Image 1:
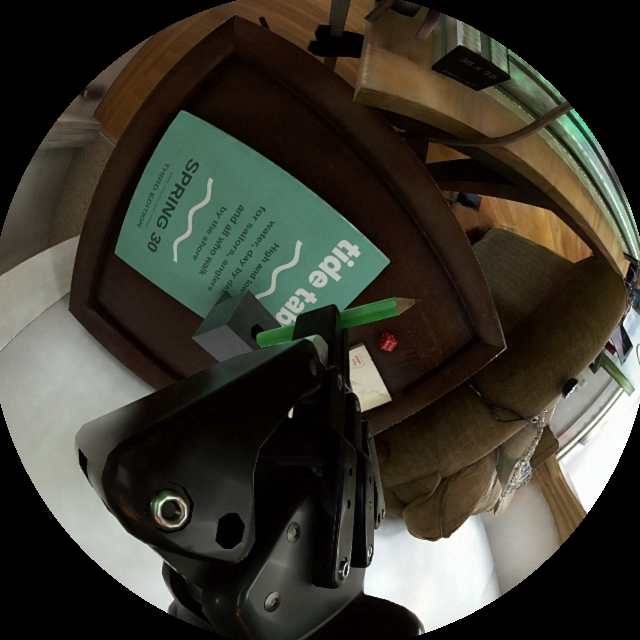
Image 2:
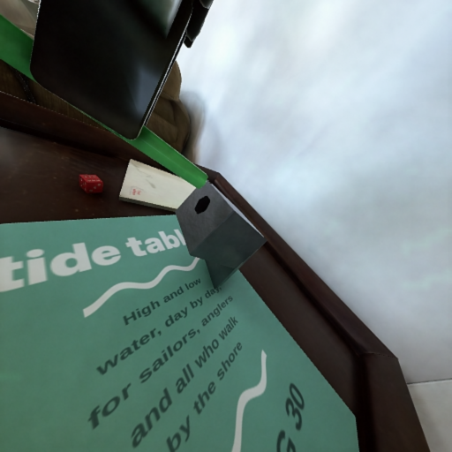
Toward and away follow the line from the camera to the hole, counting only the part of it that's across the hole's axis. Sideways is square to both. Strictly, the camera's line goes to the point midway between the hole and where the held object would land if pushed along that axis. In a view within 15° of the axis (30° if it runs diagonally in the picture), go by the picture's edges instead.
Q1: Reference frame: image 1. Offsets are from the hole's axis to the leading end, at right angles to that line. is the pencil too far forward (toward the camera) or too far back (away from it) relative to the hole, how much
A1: too far forward, 10.0 mm
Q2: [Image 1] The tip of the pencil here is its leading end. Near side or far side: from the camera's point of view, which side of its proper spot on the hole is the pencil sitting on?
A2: Near side
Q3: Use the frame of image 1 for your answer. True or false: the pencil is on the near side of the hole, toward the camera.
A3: True
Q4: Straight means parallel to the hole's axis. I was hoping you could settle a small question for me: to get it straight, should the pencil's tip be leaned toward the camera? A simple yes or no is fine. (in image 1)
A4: No
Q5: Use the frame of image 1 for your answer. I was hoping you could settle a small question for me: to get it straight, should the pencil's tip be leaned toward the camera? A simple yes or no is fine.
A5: No
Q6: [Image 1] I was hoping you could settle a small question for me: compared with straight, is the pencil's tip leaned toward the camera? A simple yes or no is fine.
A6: Yes
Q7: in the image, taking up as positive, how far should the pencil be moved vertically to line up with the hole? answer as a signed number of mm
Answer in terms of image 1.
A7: +4.4 mm
